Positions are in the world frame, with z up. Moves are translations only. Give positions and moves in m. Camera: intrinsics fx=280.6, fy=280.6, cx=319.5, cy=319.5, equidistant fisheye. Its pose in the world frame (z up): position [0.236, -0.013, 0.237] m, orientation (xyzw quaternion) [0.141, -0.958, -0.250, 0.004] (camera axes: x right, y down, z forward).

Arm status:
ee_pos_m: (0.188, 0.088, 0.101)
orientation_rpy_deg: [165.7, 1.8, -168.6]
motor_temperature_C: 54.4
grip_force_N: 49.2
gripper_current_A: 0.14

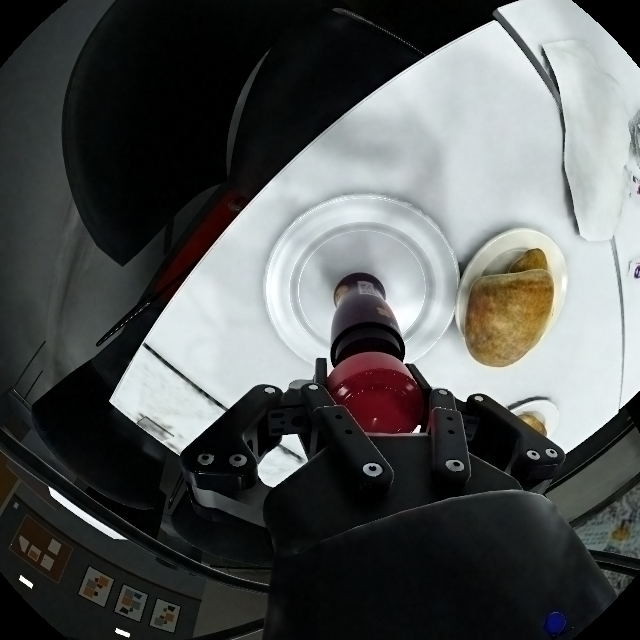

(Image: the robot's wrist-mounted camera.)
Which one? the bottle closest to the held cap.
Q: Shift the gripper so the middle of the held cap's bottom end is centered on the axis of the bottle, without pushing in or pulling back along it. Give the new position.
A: (0.186, 0.087, 0.101)
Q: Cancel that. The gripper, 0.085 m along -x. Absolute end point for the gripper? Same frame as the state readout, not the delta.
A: (0.103, 0.088, 0.101)
